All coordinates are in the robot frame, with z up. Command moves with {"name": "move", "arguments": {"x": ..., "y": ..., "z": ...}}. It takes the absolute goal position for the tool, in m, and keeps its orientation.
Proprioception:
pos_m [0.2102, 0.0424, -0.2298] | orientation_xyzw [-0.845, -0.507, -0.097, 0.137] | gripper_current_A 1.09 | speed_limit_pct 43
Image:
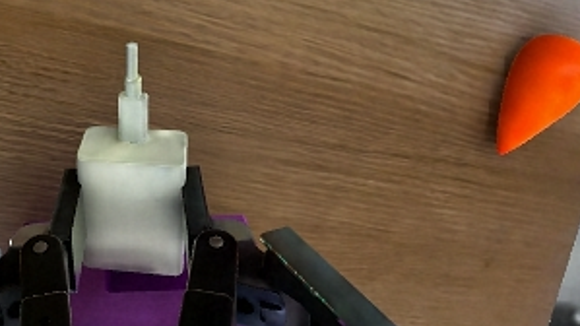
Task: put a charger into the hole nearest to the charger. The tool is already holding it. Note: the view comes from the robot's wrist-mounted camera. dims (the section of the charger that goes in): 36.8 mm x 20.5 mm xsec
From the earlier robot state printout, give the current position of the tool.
[0.2102, 0.0424, -0.2298]
